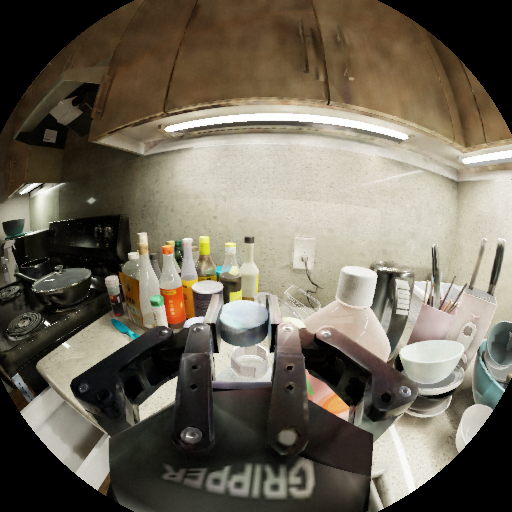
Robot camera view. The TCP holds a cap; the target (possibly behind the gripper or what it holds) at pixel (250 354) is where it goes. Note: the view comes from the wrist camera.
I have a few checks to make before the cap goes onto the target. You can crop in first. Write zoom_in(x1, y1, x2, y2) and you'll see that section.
zoom_in(190, 280, 290, 380)
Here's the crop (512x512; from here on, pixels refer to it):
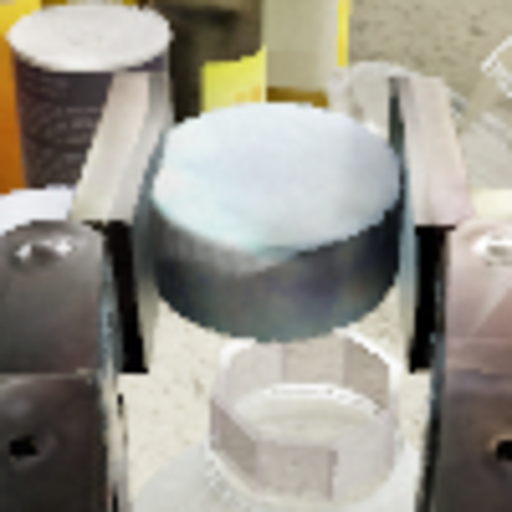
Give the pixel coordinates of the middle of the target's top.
(307, 381)
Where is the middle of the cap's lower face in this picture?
(272, 257)
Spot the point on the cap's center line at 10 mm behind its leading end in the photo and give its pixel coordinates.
(272, 196)
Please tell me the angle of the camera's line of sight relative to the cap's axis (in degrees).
50°
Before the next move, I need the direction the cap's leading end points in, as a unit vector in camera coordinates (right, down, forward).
[-0.03, 0.95, 0.31]
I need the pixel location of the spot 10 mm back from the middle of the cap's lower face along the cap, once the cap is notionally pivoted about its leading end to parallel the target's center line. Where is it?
(273, 192)
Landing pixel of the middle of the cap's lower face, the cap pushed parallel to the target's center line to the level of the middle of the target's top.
(272, 370)
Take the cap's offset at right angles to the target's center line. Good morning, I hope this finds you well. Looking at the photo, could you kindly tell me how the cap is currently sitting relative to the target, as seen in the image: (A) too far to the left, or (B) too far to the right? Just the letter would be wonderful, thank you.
A
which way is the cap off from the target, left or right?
left
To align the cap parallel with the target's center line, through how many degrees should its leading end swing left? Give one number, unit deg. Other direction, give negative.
0
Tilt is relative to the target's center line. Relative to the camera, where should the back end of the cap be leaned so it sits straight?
Away from the camera
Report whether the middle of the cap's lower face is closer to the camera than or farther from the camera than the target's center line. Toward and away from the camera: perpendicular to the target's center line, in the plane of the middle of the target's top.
Farther
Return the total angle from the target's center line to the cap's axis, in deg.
5°
